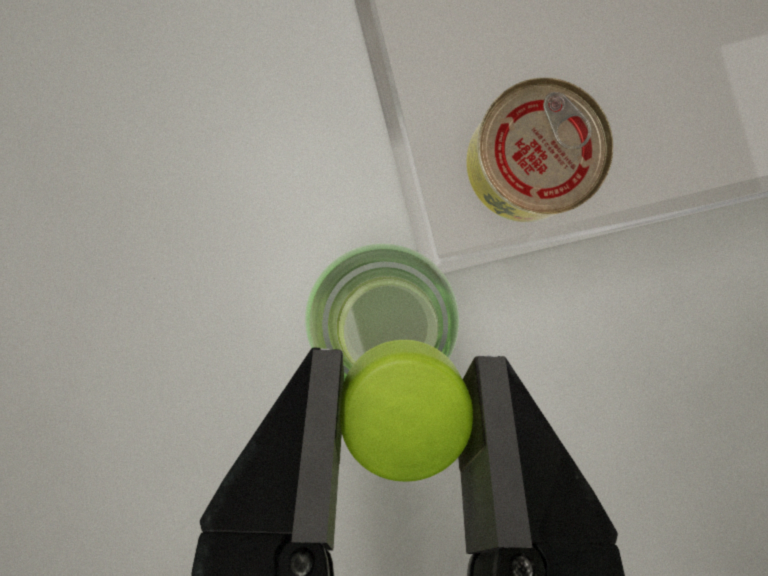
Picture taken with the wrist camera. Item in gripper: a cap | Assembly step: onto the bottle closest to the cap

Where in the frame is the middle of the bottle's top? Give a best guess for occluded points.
[390, 331]
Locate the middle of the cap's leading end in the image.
[403, 399]
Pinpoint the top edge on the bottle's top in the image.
[390, 284]
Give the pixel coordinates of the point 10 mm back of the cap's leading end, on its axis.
[406, 416]
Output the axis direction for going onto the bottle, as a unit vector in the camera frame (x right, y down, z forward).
[-0.04, 0.01, 1.00]
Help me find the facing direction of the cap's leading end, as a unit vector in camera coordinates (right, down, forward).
[-0.03, -0.12, 0.99]
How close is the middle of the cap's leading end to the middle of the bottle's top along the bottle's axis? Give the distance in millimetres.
Hard to tell from nearly end-on: roughly 12 to 25 mm. A look from the side would settle it.
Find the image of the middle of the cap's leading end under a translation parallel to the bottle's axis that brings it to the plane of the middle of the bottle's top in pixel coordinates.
[398, 386]
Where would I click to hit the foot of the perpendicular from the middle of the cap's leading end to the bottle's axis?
[393, 336]
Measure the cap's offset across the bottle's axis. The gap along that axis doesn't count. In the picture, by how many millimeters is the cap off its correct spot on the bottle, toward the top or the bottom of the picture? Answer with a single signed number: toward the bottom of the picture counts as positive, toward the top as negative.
+15.3 mm
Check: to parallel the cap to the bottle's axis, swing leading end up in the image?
no
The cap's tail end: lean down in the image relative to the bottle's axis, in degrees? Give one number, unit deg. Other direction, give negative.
8
